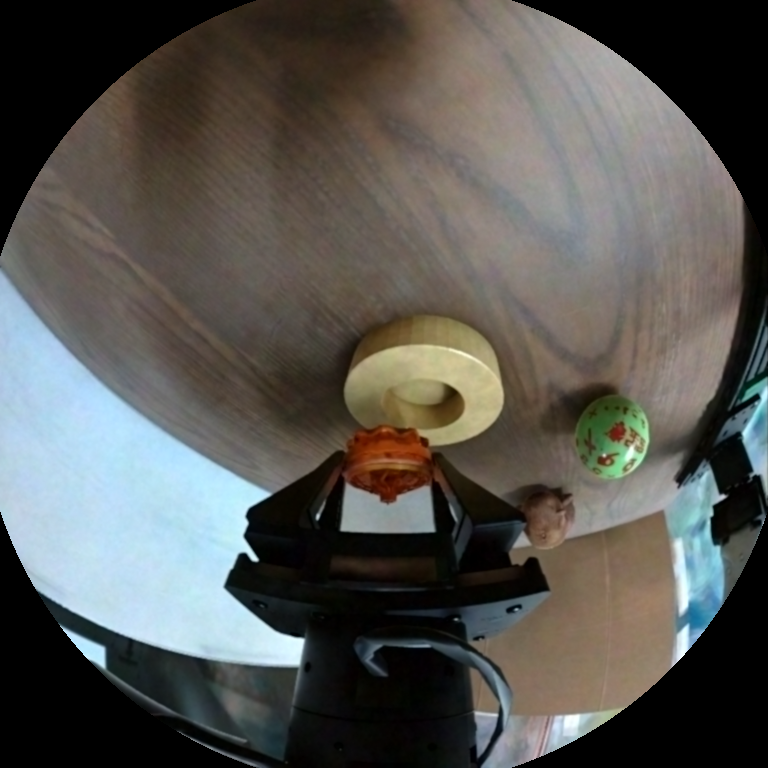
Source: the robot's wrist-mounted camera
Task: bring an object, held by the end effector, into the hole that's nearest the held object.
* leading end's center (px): [387, 444]
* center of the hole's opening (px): [423, 407]
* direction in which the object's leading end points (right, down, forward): [0.00, -0.79, 0.61]
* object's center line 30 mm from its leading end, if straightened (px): [380, 490]
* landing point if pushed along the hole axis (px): [392, 409]
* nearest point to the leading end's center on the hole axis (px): [420, 442]
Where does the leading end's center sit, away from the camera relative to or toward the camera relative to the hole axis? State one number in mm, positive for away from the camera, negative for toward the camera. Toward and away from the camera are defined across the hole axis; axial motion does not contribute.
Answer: 5.8
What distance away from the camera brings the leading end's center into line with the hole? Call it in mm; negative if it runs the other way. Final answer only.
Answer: -5.8
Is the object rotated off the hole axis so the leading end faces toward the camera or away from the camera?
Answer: toward
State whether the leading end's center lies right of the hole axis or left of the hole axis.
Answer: left
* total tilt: 8.5°
